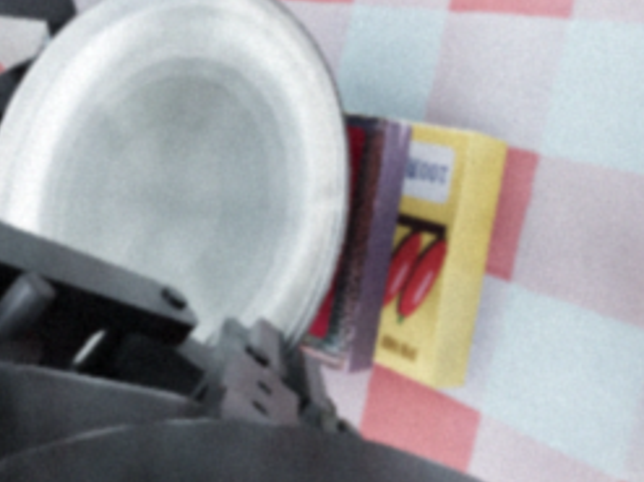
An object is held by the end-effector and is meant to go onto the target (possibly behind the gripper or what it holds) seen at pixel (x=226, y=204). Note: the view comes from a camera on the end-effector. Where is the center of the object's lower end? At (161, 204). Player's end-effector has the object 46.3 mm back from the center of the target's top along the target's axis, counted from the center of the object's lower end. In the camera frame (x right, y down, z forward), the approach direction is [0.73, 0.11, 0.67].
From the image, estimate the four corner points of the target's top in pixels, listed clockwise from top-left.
(140, 79), (393, 118), (345, 378), (108, 264)

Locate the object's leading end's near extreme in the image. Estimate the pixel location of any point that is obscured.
(311, 218)

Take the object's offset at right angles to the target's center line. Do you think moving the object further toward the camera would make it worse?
Yes

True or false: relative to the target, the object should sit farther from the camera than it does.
True

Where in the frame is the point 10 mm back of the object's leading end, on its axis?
(138, 198)

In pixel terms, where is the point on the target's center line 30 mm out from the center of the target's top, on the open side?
(162, 200)

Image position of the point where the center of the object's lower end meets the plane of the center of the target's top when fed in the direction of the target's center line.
(265, 210)

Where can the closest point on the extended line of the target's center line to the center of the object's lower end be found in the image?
(122, 198)

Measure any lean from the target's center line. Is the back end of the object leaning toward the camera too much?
Yes
